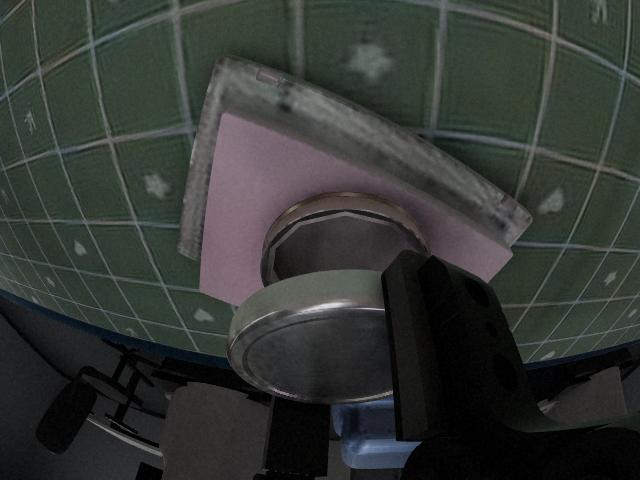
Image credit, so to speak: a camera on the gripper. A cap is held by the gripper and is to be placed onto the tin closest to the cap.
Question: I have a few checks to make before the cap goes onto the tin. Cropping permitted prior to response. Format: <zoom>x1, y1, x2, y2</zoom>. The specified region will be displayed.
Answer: <zoom>110, 90, 500, 480</zoom>
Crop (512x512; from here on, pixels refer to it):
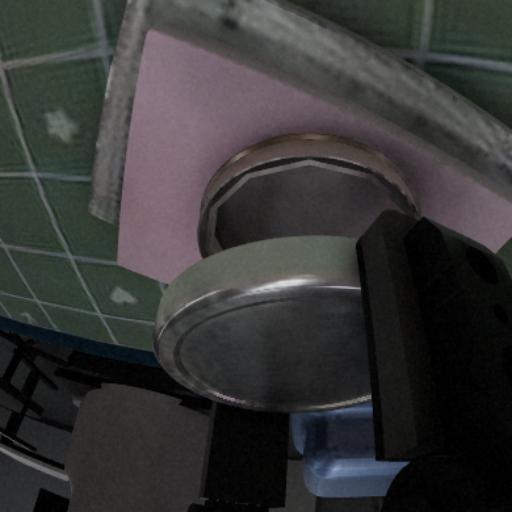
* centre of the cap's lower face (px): (304, 334)
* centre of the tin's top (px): (309, 253)
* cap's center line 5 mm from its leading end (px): (305, 353)
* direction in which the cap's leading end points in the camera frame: [0.01, -0.64, 0.77]
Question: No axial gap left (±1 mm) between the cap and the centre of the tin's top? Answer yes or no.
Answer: no
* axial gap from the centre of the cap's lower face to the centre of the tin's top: 27.1 mm
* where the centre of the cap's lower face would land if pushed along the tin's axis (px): (308, 251)
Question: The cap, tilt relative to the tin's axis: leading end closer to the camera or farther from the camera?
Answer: closer
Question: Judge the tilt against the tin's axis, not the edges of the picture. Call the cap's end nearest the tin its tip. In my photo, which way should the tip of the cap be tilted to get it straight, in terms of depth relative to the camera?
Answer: Away from the camera
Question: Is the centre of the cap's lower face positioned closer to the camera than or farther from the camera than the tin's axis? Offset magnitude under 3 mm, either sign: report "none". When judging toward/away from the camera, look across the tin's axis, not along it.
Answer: none
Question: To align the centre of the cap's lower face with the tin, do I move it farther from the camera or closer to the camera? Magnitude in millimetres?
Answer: farther, 0.6 mm
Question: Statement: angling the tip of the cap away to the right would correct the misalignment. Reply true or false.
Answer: true
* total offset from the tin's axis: 0.6 mm
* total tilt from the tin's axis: 5.4°
